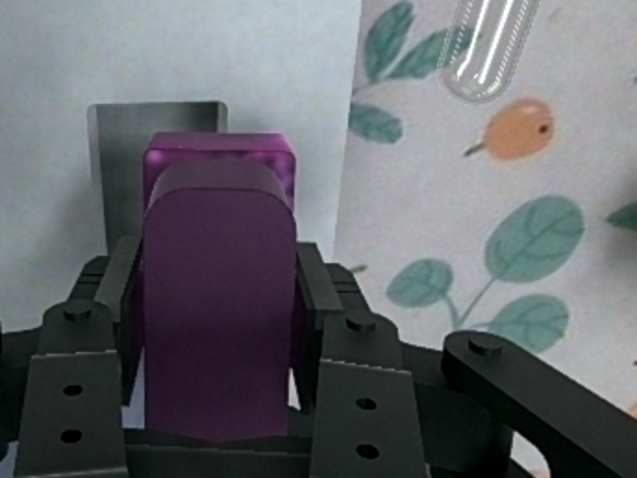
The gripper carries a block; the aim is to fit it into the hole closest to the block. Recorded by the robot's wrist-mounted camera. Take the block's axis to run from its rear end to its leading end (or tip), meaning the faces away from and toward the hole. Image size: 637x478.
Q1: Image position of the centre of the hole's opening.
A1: [160, 216]
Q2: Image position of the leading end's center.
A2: [215, 256]
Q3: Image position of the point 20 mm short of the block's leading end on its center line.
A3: [216, 291]
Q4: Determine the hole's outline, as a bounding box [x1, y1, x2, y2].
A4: [85, 100, 227, 315]
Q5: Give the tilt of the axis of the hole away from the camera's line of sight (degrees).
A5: 32
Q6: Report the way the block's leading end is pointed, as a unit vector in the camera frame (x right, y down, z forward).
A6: [0.07, -0.24, 0.97]
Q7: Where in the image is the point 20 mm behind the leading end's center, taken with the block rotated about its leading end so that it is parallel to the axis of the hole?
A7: [223, 309]
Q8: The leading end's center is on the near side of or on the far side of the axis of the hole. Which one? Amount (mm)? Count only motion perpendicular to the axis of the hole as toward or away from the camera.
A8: 4.0 mm to the far side
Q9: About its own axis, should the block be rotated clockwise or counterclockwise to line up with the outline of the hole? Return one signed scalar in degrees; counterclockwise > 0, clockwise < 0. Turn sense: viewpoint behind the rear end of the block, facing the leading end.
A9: 1
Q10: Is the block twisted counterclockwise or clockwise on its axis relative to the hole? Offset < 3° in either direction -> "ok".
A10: ok
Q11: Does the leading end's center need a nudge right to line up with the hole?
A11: No
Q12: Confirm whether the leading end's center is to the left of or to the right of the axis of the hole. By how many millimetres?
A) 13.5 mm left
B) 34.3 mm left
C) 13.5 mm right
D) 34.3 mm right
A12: C
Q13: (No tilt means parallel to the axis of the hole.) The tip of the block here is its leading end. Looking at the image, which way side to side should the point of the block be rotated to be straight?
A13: Left
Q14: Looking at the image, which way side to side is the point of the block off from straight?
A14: Right
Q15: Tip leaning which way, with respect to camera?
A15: Away from the camera.
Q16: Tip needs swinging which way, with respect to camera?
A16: Toward the camera.
